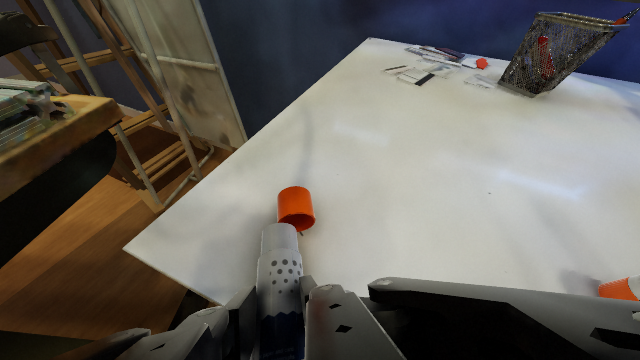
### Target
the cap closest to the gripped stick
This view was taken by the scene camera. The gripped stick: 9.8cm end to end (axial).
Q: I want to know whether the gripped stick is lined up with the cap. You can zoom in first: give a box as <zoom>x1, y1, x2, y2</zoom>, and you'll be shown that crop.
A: <zoom>150, 130, 380, 360</zoom>
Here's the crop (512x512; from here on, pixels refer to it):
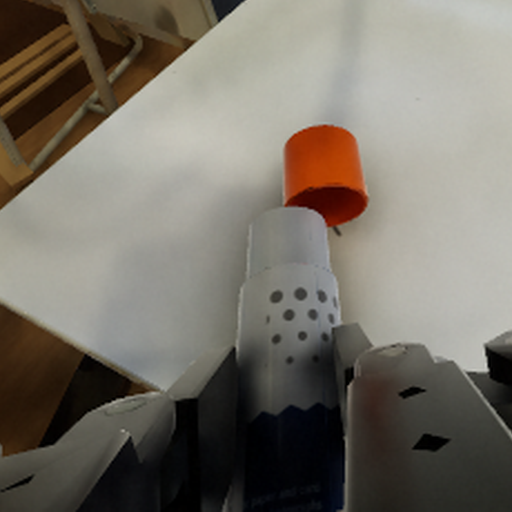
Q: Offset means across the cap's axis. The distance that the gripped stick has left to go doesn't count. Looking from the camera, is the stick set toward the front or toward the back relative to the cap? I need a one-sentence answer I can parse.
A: It is set toward the back.
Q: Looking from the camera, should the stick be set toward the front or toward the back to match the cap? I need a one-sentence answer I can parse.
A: It should be set toward the front.
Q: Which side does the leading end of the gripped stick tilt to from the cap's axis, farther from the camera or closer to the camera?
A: farther
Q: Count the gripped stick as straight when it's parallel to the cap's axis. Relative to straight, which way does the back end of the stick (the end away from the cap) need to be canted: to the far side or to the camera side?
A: Far side
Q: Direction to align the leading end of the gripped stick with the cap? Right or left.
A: right
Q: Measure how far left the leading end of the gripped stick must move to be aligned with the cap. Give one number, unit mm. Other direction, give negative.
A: -12.5
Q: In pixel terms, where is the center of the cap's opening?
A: (327, 207)
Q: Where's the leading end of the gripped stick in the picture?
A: (288, 229)
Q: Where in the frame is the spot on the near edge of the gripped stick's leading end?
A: (285, 206)
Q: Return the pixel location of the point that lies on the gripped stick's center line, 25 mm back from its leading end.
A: (290, 308)
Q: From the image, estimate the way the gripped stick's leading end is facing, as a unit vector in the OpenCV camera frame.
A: [-0.17, -0.66, 0.73]
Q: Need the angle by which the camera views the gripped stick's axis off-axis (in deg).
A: 56
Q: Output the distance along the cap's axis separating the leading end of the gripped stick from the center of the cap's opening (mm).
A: 4.8
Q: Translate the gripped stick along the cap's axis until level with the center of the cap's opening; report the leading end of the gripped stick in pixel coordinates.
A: (287, 215)
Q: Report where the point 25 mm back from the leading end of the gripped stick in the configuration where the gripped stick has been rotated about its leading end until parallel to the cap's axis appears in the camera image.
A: (291, 312)
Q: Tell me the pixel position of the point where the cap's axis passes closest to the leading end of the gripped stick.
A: (328, 221)
